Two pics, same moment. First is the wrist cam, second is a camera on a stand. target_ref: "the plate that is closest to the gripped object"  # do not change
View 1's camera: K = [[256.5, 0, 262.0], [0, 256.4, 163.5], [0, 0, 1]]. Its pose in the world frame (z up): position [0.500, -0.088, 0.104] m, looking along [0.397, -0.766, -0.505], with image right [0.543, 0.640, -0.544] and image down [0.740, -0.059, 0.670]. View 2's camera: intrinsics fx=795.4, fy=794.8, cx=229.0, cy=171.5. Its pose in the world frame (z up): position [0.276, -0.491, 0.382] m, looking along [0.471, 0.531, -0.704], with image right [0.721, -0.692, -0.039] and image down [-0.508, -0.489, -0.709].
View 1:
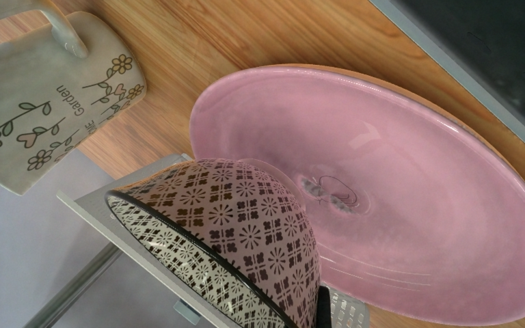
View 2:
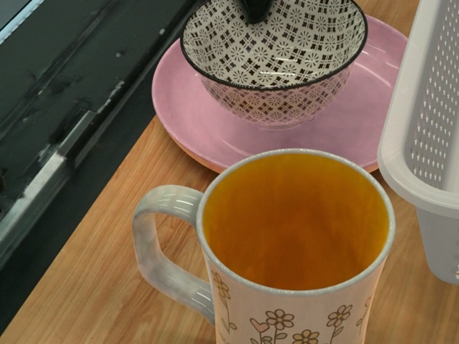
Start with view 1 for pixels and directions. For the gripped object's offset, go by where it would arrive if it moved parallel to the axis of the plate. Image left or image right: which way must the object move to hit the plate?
Image right

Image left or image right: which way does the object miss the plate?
Image left

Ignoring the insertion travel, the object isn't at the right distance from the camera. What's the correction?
Move it farther from the camera.

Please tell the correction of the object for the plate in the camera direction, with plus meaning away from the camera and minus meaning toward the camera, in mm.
+7.1 mm

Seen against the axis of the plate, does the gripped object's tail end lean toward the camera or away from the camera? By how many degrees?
Toward, 3°

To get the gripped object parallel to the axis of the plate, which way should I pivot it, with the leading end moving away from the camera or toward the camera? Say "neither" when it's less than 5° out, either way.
neither
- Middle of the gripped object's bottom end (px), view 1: (267, 190)
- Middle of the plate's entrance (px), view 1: (314, 221)
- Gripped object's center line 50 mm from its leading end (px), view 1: (215, 260)
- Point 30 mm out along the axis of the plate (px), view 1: (291, 264)
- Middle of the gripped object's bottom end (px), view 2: (278, 105)
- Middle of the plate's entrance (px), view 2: (291, 79)
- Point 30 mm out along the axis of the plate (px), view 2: (292, 44)
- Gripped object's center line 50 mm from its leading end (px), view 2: (274, 44)
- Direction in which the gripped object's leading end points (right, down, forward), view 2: [0.10, 0.71, 0.70]
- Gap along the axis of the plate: 3.7 mm
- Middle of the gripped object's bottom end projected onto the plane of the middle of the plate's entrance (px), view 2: (278, 109)
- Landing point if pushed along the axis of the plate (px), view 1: (270, 186)

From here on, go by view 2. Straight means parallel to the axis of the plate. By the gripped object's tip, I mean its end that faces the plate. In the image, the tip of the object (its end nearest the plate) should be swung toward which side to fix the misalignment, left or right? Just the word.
left

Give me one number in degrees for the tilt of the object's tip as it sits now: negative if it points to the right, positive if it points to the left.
-3°

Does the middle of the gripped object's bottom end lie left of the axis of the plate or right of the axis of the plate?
Left

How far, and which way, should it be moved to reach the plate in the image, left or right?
9.2 mm right
